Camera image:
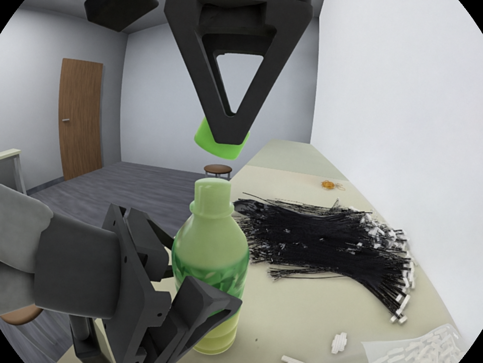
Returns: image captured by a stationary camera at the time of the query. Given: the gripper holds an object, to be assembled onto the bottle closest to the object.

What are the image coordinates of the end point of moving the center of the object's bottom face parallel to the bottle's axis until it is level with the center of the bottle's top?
(213, 183)
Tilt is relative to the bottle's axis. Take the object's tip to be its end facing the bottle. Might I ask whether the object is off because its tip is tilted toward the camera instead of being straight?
No
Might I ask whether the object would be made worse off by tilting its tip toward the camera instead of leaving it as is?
No
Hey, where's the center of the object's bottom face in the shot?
(215, 147)
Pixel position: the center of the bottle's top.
(213, 183)
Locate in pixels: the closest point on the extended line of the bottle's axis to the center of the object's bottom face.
(214, 147)
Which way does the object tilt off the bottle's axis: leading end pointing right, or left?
left
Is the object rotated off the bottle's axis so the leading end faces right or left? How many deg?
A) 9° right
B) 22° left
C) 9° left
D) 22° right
B
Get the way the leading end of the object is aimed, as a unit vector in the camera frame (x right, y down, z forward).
[-0.47, 0.81, 0.36]
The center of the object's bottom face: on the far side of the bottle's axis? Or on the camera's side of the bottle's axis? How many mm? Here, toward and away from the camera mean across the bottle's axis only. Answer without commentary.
camera's side, 0.2 mm
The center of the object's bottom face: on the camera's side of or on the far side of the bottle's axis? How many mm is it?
camera's side, 0.2 mm
